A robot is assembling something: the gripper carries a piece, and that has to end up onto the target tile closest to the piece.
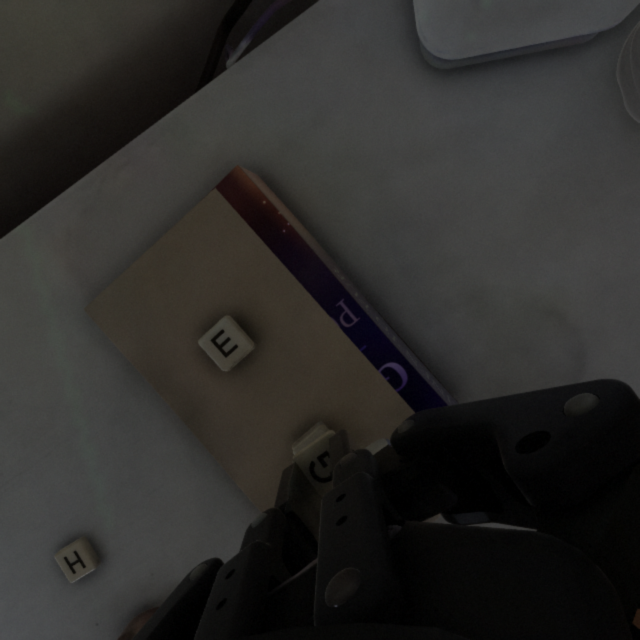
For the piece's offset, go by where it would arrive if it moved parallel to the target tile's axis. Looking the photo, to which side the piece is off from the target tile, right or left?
Right
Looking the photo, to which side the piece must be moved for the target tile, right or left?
Left
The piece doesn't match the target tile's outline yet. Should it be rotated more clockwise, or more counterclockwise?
It should be rotated more counterclockwise.
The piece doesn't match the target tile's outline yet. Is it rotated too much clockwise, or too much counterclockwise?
It's rotated too much clockwise.
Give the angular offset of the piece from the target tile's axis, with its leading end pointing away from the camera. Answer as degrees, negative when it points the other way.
1
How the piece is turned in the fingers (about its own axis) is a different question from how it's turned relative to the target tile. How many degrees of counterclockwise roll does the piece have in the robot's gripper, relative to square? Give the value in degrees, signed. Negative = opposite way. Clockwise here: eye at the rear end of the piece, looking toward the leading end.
0
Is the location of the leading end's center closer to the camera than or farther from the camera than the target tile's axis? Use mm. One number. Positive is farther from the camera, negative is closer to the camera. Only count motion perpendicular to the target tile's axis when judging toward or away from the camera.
-9.5
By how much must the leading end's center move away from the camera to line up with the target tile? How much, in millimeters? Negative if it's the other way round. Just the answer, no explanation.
9.5
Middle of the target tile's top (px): (320, 454)
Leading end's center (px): (326, 462)
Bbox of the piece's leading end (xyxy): [291, 427, 361, 497]
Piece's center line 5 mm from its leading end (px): (326, 467)
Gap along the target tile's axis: 32.8 mm
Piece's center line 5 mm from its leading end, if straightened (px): (325, 467)
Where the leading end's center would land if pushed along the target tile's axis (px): (329, 435)
